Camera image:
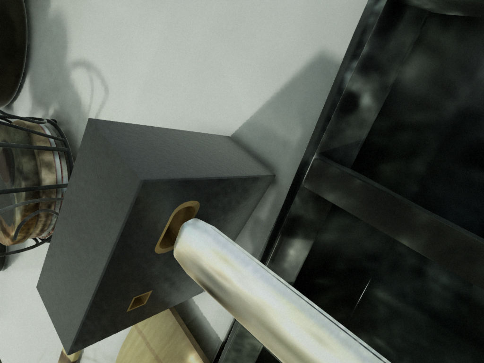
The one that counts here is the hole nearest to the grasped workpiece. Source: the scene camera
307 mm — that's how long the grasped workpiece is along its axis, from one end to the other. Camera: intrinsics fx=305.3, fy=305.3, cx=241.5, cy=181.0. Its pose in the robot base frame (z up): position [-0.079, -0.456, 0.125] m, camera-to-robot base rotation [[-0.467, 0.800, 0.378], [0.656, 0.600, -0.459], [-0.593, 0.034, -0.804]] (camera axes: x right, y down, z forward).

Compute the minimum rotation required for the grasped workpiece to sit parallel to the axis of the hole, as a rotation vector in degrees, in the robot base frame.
[3, 0, -9]
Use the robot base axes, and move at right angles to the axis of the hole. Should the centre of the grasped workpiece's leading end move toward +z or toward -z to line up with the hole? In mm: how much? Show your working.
Move to the right ≈ 0.2 mm, along [-0.75, 0.00, -0.66]
Move further from the camera ≈ 0.0 mm, along [0.66, 0.00, -0.75]
z: 0.2 × -0.66 + 0.0 × -0.75 = -0.1 mm
So: -z, 0.1 mm
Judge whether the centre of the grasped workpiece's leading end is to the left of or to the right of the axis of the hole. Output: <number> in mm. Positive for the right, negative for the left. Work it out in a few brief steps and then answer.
Leading end at (182, 235), hole at (177, 227)
Gap along the axis ≈ 3.6 mm
Pushed straight in, it lands at (177, 228)
Its miss has a component of 0.6 px to the left
Scale that way ≈ 2.81 px/mm
Offset = 0.6 / 2.81 = 0.2 mm
So: -0.2
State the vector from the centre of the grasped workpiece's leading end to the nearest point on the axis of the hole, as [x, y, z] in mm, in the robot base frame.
[-0.2, 0.0, -0.1]
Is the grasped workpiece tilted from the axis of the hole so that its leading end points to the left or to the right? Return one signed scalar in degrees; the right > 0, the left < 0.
-9
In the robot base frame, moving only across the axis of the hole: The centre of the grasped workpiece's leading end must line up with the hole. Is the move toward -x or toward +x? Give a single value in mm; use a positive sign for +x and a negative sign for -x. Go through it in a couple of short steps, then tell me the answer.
Move to the right ≈ 0.2 mm, along [-0.75, 0.00, -0.66]
Move further from the camera ≈ 0.0 mm, along [0.66, 0.00, -0.75]
x: 0.2 × -0.75 + 0.0 × 0.66 = -0.2 mm
So: -0.2
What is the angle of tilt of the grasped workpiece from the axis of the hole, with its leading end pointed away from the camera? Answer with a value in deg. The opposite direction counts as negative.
3
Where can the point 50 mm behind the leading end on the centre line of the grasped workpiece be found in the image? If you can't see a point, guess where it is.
(298, 331)
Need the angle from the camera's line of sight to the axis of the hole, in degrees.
61 degrees
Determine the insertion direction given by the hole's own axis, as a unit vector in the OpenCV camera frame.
[-0.66, -0.60, 0.46]
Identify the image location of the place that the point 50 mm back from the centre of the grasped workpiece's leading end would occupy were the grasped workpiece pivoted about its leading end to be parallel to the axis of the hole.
(281, 353)
